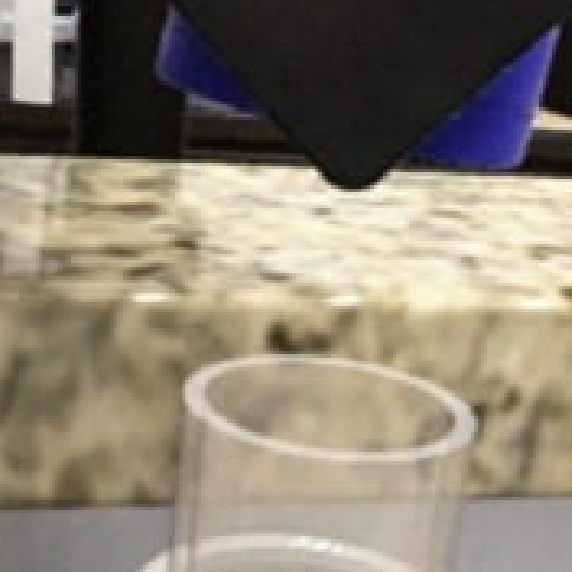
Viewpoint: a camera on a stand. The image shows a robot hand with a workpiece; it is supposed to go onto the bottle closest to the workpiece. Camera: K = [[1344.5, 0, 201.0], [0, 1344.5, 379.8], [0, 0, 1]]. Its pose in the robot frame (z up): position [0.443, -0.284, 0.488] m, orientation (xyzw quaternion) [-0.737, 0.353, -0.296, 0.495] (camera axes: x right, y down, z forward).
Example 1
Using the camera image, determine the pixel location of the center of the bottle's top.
[329, 403]
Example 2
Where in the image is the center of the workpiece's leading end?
[337, 116]
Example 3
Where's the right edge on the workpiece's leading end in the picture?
[519, 163]
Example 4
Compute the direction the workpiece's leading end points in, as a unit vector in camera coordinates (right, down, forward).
[-0.23, 0.92, 0.31]
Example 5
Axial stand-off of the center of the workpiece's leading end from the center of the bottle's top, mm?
24.3 mm
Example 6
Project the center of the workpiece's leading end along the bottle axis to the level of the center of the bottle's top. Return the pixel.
[303, 399]
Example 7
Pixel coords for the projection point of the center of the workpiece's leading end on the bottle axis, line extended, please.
[365, 119]
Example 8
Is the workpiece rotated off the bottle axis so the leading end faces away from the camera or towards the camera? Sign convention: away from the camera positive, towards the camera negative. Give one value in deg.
-2
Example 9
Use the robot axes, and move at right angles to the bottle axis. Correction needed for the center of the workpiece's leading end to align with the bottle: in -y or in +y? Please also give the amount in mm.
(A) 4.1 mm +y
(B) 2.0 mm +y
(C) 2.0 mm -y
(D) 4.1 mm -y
C
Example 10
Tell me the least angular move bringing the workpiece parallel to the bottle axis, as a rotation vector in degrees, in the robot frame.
[-6, -6, 0]
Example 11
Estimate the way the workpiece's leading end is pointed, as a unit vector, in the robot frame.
[-0.10, 0.11, -0.99]
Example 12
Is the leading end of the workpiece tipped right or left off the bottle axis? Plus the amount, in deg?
Left, 8°
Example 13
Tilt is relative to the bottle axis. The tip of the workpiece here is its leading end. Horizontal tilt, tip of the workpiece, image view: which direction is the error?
Left
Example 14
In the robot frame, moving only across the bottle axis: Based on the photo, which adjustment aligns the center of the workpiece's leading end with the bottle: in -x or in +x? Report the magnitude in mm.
+x, 1.0 mm
